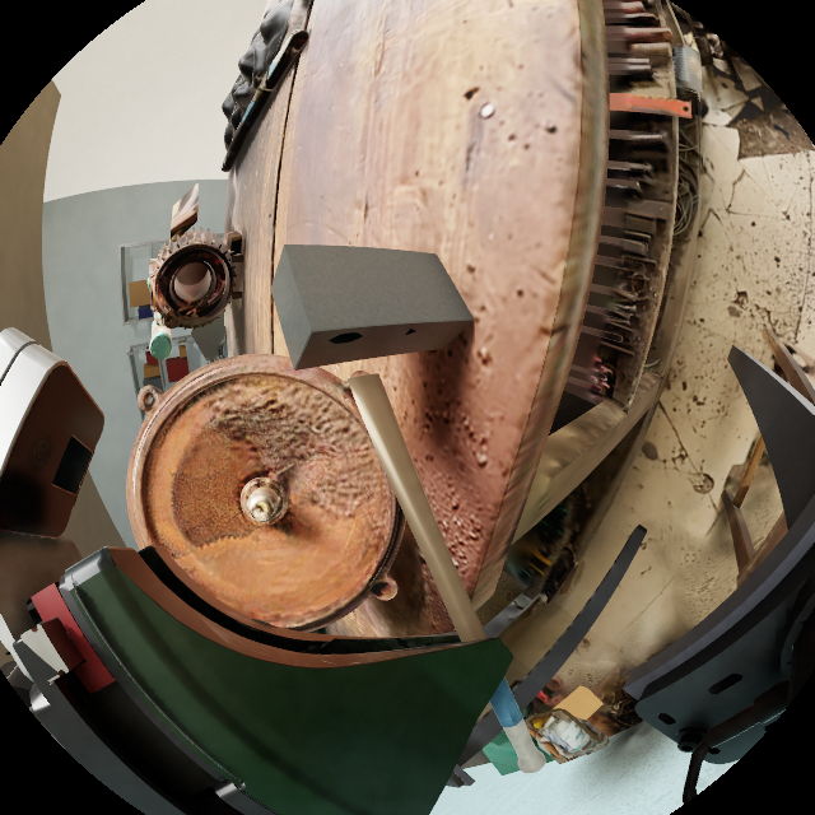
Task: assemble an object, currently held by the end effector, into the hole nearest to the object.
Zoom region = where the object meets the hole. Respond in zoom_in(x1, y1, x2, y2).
zoom_in(270, 300, 490, 520)
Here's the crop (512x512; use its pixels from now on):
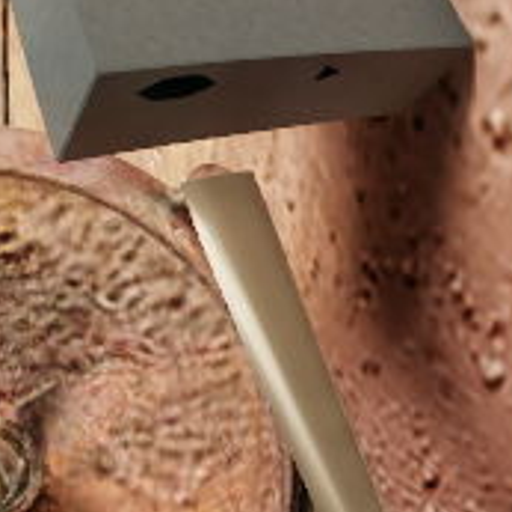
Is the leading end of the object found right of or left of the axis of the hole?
Right
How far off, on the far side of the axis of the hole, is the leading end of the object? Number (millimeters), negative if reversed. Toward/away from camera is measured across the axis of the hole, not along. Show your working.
Leading end at (216, 176), hole at (177, 87)
Gap along the axis ≈ 12.7 mm
Pushed straight in, it lands at (188, 105)
Its miss has a component of 21.0 px farther from the camera
Scale that way ≈ 2.85 px/mm
Offset = 21.0 / 2.85 = 7.4 mm
Answer: 7.4
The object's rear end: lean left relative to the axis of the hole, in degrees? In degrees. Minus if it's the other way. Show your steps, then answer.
Leading end at (216, 176)
30 mm back along its center line: (290, 361)
If it were straight, that would be at (291, 360)
The difference has a component of 1.8 px left
At about 6.94 px/mm, that's 1.8 / 6.94 = 0.3 mm
Its rear end leans asin(0.3 / 30) = 1° that way, so its leading end points right
Answer: 1
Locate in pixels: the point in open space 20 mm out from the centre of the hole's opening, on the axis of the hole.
(224, 207)
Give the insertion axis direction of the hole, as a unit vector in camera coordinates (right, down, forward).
[-0.39, -0.90, 0.20]
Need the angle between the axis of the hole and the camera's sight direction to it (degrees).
63°
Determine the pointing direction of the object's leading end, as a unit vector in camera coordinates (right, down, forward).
[-0.38, -0.90, 0.20]
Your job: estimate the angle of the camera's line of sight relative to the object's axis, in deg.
71°
